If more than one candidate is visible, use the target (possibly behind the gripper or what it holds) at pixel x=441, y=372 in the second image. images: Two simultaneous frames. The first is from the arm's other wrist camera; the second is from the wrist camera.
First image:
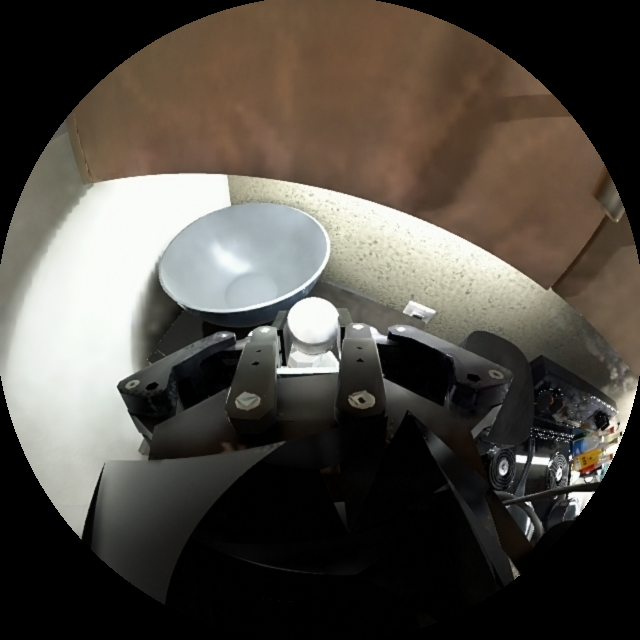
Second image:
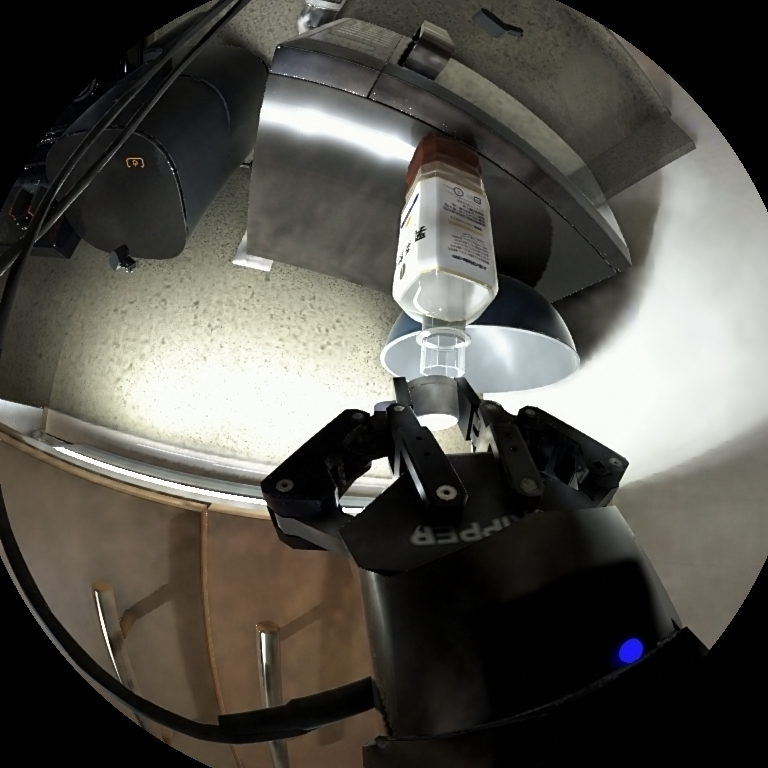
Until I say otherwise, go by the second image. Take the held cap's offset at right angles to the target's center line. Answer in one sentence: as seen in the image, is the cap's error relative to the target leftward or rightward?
Its error is leftward.
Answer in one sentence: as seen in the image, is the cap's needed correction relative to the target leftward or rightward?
Its needed correction is rightward.
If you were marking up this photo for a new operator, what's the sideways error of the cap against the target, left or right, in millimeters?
Left, 6.2 mm
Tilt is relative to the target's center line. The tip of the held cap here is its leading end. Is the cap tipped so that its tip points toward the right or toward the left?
Its tip points toward the left.
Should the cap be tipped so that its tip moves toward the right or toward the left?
Its tip should move toward the right.
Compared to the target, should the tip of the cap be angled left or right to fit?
Right.
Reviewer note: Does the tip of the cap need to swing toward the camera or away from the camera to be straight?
The tip needs to swing 12° toward the camera.
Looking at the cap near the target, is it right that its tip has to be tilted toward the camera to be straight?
Yes
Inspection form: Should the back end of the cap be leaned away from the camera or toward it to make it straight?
The back end should be leaned 12° away from the camera.
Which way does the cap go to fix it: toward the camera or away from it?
Toward the camera, 3.9 mm.
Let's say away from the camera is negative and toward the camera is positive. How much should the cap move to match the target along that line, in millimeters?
+3.9 mm
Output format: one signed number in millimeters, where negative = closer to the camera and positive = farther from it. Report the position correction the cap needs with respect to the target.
-3.9
